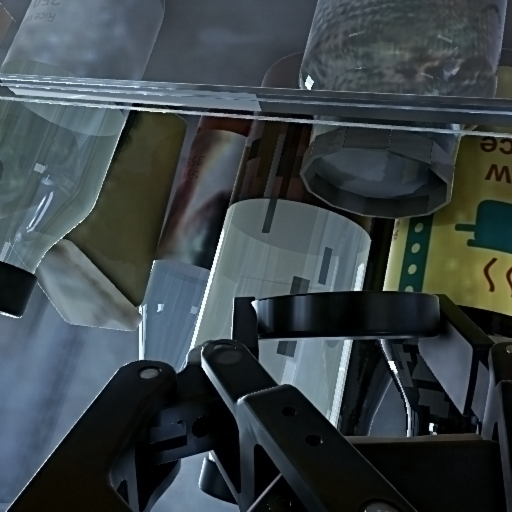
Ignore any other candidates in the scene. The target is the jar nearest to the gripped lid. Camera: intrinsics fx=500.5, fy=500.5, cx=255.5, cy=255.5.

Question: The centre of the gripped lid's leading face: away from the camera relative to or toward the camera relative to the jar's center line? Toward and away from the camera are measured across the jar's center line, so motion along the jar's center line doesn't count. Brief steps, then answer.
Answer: Leading end at [341, 300], jar at [373, 188]
Gap along the axis ≈ 42.5 mm
Pushed straight on, it lands at [366, 183]
Its miss has a component of 3.4 px toward the camera
Scale that way ≈ 1.31 px/mm
Offset = 3.4 / 1.31 = 2.6 mm
Answer: toward
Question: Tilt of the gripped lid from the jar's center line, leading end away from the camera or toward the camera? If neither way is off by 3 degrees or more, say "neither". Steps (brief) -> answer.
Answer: If it were straight, the gripped lid would be seen about 77° from end-on
It's seen about 85° from end-on
Its back end leans 85 - 77 = 8° away from the camera, so its leading end points toward the camera
Answer: toward
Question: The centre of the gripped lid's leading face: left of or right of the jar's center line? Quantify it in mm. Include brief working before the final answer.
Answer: Leading end at [341, 300], jar at [373, 188]
Gap along the axis ≈ 42.5 mm
Pushed straight on, it lands at [366, 183]
Its miss has a component of 7.7 px left
Scale that way ≈ 2.94 px/mm
Offset = 7.7 / 2.94 = 2.6 mm
Answer: left, 2.6 mm
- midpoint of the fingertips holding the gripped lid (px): [335, 317]
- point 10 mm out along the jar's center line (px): [367, 214]
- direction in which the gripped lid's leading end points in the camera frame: [-0.02, -0.98, 0.18]
